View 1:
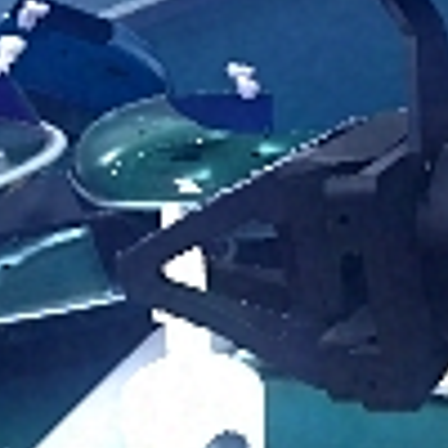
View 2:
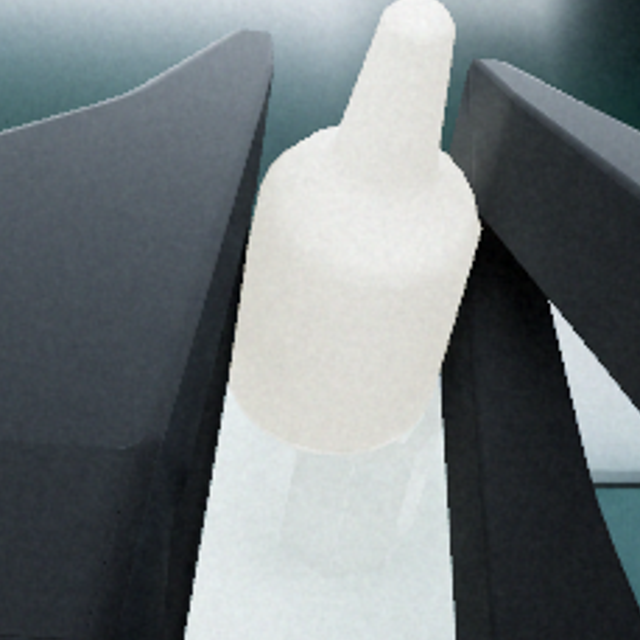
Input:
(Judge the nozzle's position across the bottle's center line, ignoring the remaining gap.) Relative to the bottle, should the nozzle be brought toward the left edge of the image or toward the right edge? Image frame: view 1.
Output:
It should be brought toward the right edge.
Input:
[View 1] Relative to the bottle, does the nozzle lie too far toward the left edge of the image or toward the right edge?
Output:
It lies too far toward the left edge.
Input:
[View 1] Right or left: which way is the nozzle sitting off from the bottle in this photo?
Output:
left
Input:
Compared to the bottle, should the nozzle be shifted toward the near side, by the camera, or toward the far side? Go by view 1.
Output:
Toward the far side, 3 mm.
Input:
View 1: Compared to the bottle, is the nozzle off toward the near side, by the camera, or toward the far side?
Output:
Toward the near side, 3 mm.
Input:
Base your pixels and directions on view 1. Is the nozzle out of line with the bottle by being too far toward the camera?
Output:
Yes
